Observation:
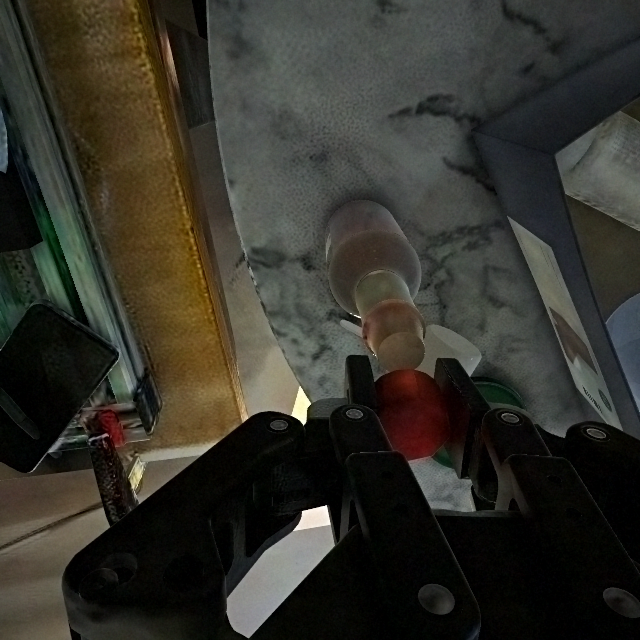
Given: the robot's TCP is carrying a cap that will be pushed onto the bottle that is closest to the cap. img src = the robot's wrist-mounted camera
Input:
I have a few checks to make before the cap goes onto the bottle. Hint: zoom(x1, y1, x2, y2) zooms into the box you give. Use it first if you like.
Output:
zoom(300, 280, 480, 460)
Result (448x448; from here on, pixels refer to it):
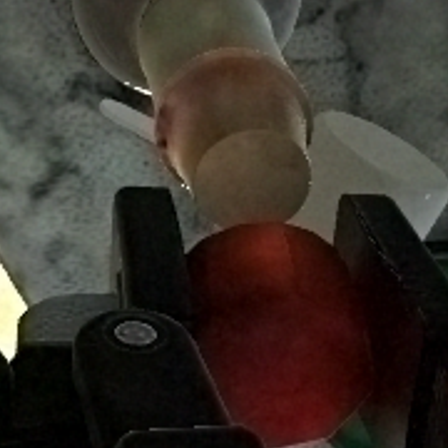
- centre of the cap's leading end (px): x=257, y=299
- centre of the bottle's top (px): x=252, y=183
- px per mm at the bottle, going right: 6.7
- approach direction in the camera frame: [-0.01, -0.41, 0.91]
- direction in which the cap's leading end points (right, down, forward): [0.00, -0.51, 0.86]
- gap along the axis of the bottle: 32 mm
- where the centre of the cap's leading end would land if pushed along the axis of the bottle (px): x=222, y=180
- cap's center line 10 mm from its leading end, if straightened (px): x=270, y=345
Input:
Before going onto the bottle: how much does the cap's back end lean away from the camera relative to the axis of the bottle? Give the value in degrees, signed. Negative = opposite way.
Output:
6
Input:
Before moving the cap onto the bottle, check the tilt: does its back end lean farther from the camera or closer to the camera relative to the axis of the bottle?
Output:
farther
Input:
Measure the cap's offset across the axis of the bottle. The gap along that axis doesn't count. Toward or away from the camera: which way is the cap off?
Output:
Toward the camera
